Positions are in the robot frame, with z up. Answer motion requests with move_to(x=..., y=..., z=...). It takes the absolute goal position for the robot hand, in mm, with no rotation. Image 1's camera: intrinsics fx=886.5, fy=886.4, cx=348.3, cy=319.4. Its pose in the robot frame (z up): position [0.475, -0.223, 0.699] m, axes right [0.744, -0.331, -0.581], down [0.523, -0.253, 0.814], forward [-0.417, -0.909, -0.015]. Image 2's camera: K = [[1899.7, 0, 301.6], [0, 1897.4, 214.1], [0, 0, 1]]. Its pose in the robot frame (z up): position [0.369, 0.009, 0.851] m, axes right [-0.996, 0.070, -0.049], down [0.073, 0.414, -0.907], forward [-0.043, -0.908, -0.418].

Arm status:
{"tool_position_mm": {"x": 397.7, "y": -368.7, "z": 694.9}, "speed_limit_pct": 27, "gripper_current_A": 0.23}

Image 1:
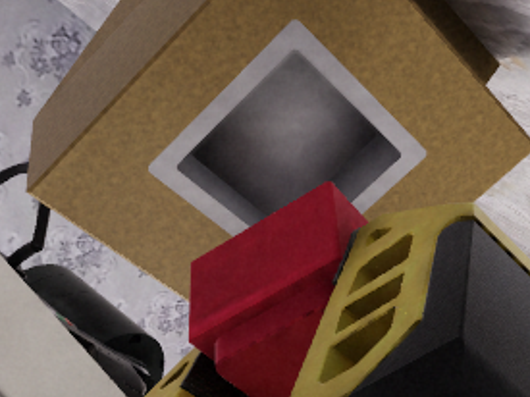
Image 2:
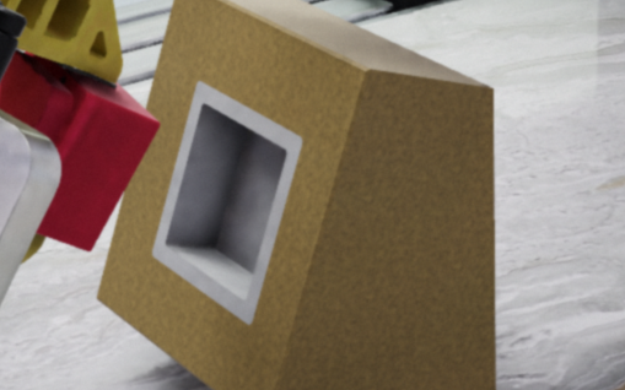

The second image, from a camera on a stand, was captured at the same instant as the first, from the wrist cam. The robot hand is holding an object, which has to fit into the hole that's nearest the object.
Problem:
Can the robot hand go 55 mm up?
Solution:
move_to(x=397.7, y=-368.7, z=749.9)
